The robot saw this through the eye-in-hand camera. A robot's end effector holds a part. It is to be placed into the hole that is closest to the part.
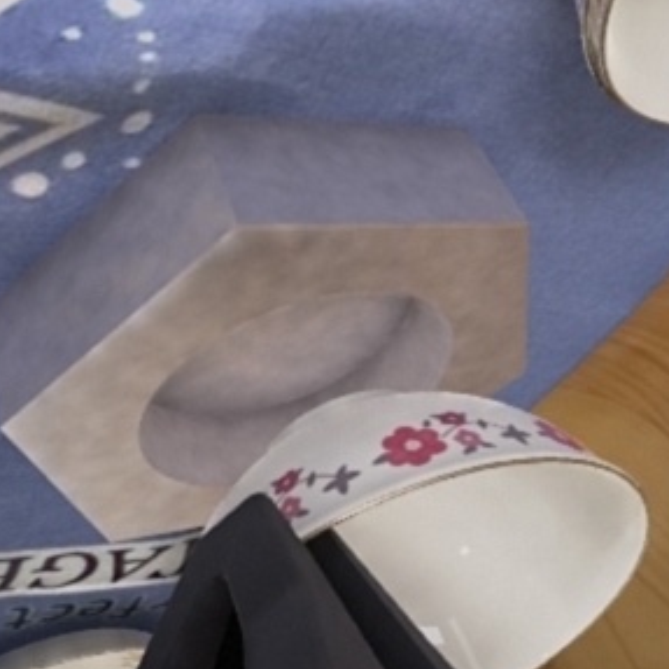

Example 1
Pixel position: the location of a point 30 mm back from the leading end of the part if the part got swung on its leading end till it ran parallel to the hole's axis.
(403, 598)

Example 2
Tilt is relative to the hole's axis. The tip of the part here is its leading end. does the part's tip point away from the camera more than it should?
yes

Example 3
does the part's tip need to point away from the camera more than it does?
no

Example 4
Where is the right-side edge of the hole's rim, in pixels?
(452, 336)

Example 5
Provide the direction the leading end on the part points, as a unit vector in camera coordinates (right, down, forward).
[-0.33, -0.58, 0.74]

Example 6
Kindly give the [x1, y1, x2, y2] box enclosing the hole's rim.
[138, 290, 453, 486]

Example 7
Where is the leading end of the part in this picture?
(347, 454)

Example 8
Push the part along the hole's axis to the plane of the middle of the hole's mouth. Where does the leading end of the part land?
(297, 324)

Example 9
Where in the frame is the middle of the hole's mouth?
(303, 397)

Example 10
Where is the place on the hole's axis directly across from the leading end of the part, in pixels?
(348, 519)

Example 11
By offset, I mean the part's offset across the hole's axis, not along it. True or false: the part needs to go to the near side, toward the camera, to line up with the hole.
False

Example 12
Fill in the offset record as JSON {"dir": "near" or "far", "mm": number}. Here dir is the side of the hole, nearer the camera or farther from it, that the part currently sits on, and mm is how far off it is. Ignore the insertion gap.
{"dir": "near", "mm": 32.5}

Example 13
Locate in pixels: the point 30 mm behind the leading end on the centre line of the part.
(402, 589)

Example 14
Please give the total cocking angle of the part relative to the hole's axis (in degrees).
8 degrees
